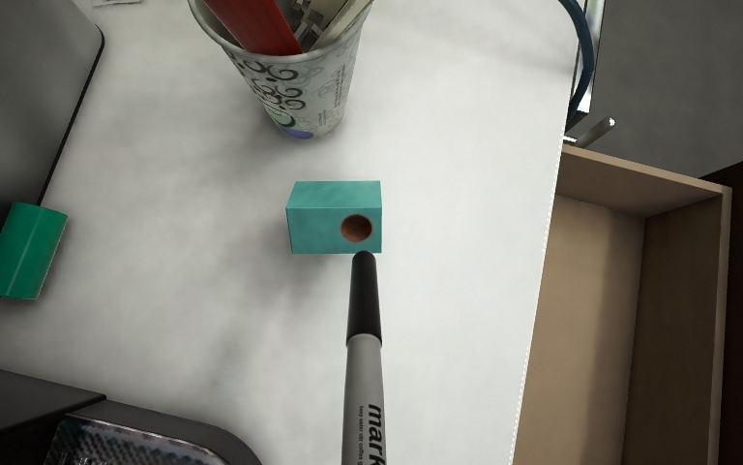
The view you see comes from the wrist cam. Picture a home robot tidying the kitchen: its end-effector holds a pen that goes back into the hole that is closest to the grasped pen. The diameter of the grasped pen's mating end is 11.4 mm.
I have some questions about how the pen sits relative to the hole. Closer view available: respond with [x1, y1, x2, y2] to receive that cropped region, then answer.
[280, 180, 430, 330]
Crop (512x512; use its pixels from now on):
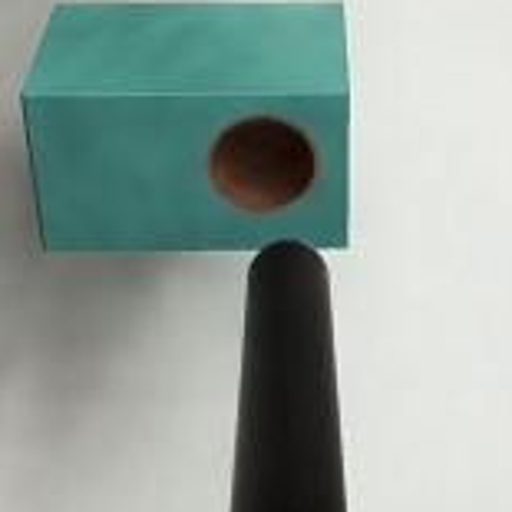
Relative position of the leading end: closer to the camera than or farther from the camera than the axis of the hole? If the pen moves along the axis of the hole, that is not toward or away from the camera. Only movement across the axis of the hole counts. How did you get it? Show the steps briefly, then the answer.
Leading end at (288, 263), hole at (263, 164)
Gap along the axis ≈ 28.3 mm
Pushed straight in, it lands at (290, 155)
Its miss has a component of 9.9 px closer to the camera
Scale that way ≈ 5.55 px/mm
Offset = 9.9 / 5.55 = 1.8 mm
Answer: Closer
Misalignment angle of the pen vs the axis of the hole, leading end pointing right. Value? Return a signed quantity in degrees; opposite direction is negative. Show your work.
Leading end at (288, 263)
30 mm back along its center line: (288, 415)
If it were straight, that would be at (286, 416)
The difference has a component of 2.7 px right
At about 8.67 px/mm, that's 2.7 / 8.67 = 0.3 mm
Its back end leans asin(0.3 / 30) = 1° that way, so its leading end points left
Answer: -1
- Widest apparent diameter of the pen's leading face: 74 px
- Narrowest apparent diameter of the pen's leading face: 60 px
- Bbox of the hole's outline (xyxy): [211, 119, 314, 207]
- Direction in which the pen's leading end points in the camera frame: [-0.02, -0.53, 0.85]
